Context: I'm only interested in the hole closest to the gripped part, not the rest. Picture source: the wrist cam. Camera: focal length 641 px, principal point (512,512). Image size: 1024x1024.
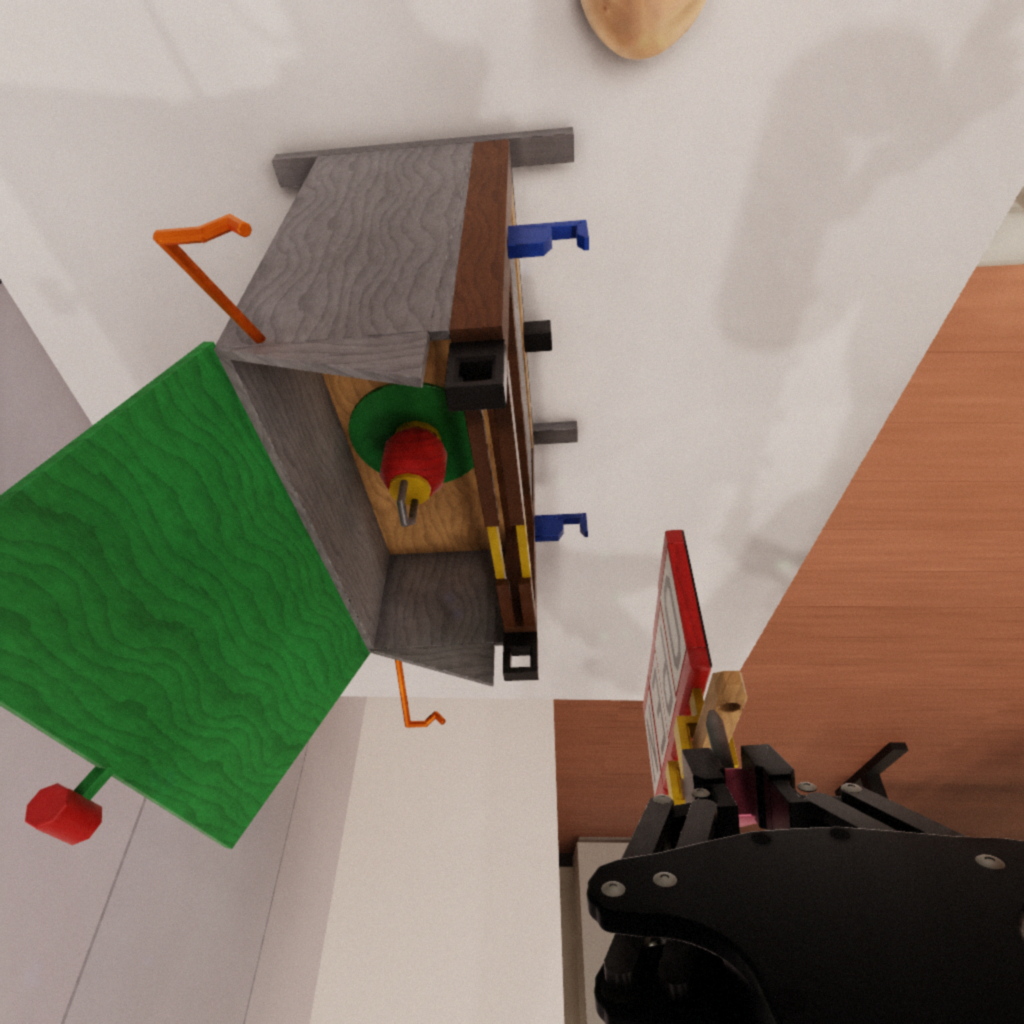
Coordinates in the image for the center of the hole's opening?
(729,707)

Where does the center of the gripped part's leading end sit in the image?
(711,710)

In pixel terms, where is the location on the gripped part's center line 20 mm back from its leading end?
(727,777)

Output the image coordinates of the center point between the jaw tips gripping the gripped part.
(726,773)

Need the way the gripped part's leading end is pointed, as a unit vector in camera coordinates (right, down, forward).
[-0.04, -0.78, 0.62]

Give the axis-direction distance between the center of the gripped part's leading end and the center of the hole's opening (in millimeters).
2.3 mm

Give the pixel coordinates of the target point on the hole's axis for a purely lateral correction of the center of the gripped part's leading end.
(731,714)

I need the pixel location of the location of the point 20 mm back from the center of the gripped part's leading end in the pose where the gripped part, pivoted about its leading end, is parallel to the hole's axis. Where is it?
(724,776)

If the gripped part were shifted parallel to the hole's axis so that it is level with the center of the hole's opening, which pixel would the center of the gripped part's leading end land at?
(710,703)

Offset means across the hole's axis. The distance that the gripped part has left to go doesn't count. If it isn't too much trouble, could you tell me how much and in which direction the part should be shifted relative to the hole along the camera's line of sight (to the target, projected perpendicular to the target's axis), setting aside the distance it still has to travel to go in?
4.6 mm away from the camera

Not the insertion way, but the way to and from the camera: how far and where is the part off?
4.6 mm too close to the camera

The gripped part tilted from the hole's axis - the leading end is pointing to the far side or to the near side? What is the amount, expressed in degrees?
near side, 4°

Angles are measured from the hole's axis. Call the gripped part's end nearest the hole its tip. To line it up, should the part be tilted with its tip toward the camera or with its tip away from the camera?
Tilt it 4° with its tip away from the camera.

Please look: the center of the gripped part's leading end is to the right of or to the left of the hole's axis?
left

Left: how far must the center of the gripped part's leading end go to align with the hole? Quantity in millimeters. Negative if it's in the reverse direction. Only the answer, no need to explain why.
-5.6

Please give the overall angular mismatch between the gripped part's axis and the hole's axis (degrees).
4°
